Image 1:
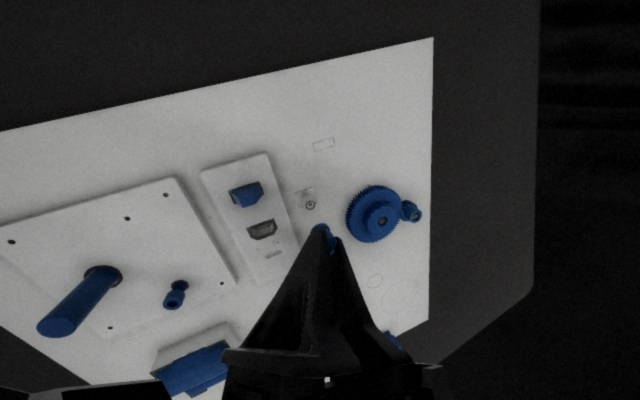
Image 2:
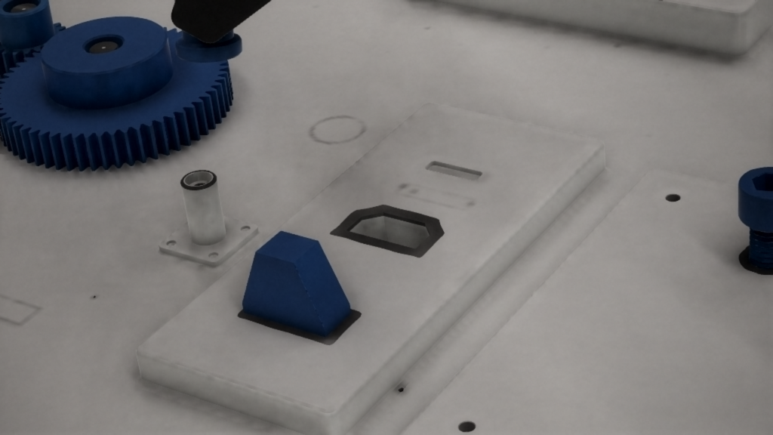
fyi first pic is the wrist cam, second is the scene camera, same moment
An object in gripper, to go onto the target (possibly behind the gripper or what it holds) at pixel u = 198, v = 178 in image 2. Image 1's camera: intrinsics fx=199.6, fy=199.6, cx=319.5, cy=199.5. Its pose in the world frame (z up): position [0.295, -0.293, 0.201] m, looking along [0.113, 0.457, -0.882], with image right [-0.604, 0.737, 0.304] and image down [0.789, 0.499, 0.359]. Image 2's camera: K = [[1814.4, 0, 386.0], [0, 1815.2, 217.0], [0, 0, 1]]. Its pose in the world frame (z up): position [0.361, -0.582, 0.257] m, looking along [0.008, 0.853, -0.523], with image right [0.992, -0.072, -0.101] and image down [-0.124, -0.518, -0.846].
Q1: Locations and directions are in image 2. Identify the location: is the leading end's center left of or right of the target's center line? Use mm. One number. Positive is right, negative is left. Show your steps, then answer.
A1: Leading end at x=209, y=53, target at x=198, y=178
Gap along the axis ≈ 29.2 mm
Pushed straight on, it lands at x=228, y=167
Its miss has a component of 32.0 px right
Scale that way ≈ 4.36 px/mm
Offset = 32.0 / 4.36 = 7.3 mm
Answer: 7.3
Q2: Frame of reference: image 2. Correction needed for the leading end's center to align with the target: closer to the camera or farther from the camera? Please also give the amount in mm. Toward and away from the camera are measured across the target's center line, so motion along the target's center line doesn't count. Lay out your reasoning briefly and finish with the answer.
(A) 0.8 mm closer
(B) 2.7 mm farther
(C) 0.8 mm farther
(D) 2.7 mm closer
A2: Image 2: leading end at x=209, y=53, target at x=198, y=178
Image 1: leading end at x=319, y=230, target at x=310, y=205
Let g be the gap along the axis, d the offset away from image 2's camera, and s the offset to the right in image 2
s ≈ 7.3 mm
In image 2 it looks 26.9 mm out along the axis: 0.87 g + 0.49 d = 26.9
In image 1 it looks 18.8 mm out along the axis: 0.47 g + 0.8 d + 0.39 s = 18.8
Solving: g = 29.4 mm, d = 2.7 mm
Answer: D
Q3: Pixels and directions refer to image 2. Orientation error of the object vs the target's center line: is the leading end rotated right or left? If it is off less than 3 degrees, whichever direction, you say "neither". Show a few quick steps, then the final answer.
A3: Leading end at x=209, y=53
10 mm back along its center line: x=206, y=10
If it were straight, that would be at x=202, y=13
The difference has a component of 4.4 px right
At about 4.55 px/mm, that's 4.4 / 4.55 = 1.0 mm
Its tail end leans asin(1.0 / 10) = 6° that way, so its leading end points left
Answer: Left
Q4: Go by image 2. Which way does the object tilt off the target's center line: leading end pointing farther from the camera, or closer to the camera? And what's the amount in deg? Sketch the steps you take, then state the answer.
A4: If it were straight, the object would be seen about 64° from end-on
It's seen about 74° from end-on
Its tail end leans 74 - 64 = 10° farther from the camera, so its leading end points closer to the camera
Answer: 10 degrees closer
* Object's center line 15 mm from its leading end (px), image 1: x=327, y=244
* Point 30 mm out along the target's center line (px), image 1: x=321, y=221
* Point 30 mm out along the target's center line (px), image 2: x=177, y=62
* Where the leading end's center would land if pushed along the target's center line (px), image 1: x=309, y=214
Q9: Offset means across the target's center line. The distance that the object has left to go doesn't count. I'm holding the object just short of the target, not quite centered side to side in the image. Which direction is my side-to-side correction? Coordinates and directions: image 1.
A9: Rightward.
